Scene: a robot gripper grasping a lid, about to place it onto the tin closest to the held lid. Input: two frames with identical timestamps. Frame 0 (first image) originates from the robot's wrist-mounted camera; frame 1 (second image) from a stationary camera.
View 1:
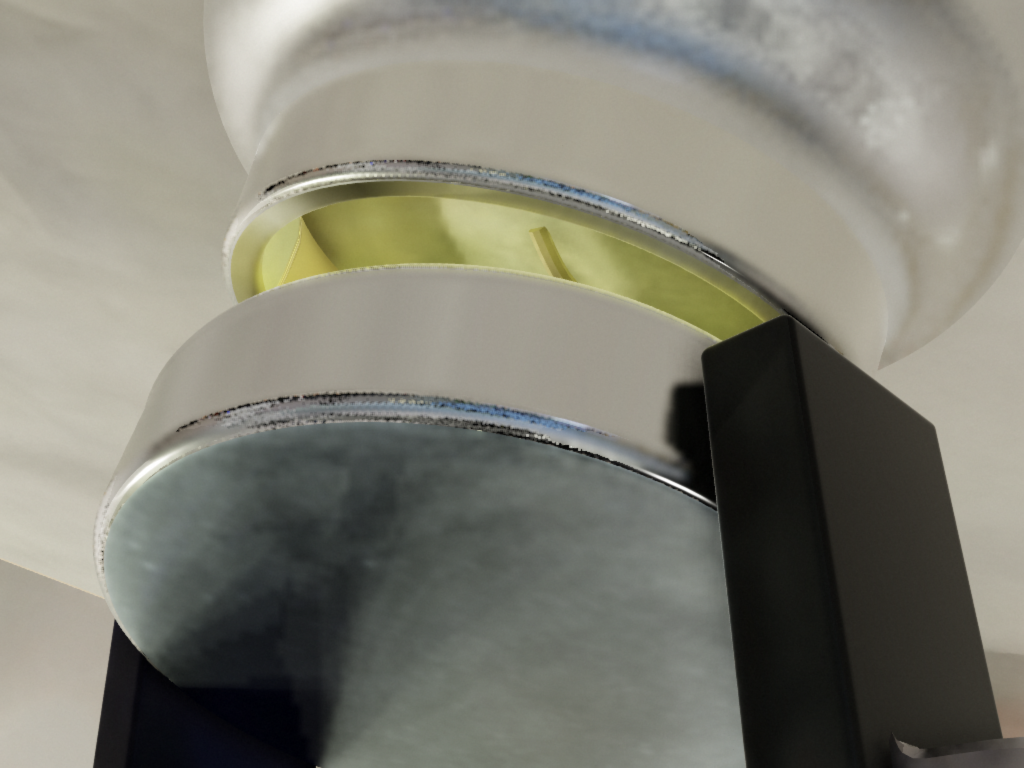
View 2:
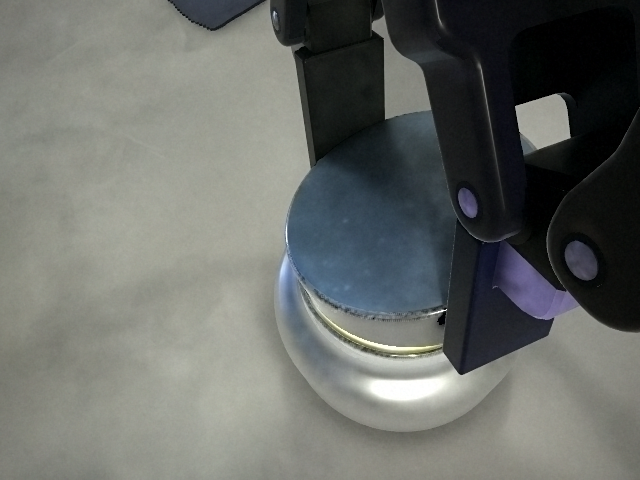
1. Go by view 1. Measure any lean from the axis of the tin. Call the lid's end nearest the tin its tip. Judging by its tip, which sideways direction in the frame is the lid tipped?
Left

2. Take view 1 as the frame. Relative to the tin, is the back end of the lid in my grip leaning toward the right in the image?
Yes

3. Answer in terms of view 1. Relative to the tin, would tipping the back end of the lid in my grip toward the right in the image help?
No

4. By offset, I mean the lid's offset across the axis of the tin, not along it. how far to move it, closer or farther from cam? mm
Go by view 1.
closer, 4.5 mm

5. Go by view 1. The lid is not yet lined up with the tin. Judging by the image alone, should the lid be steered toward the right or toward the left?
Toward the left

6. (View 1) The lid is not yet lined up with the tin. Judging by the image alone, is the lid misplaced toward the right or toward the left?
Toward the right

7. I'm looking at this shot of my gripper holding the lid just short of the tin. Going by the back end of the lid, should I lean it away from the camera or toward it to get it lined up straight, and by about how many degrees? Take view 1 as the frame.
Away from the camera, 16°
